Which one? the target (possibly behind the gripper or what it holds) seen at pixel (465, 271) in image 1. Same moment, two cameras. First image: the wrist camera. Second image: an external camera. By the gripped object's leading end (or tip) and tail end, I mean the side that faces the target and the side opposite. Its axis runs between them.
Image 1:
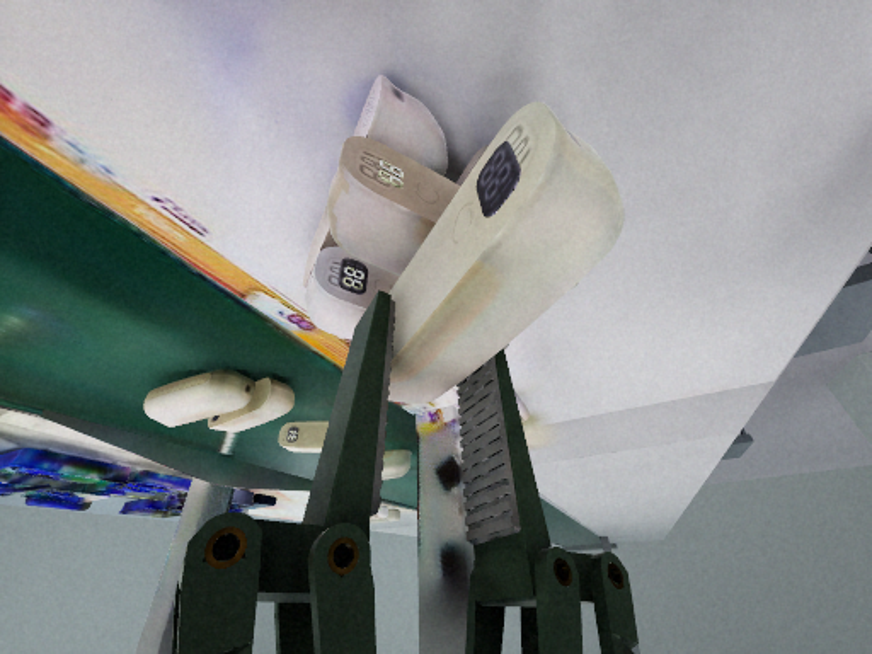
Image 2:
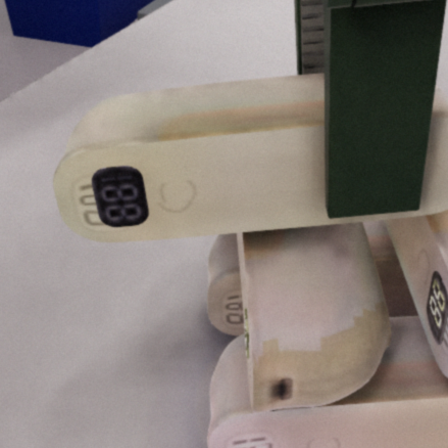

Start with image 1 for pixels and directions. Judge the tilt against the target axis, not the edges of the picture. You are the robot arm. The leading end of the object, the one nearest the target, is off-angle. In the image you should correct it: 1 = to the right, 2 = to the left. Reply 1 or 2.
1
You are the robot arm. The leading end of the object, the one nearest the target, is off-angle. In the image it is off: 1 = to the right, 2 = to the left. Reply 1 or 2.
2
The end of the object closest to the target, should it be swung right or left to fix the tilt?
It should be swung right.
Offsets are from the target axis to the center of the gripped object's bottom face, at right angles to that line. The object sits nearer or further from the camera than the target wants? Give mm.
Nearer, 12.7 mm.
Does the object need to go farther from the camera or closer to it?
Farther from the camera, by 12.7 mm.
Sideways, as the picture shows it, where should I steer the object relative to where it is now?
Further right
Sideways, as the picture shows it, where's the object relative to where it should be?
Too far left
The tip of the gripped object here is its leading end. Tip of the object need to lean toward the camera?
Yes
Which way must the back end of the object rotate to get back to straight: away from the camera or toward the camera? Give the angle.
Away from the camera, 3°
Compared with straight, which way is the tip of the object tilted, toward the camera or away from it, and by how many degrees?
Away from the camera, 3°
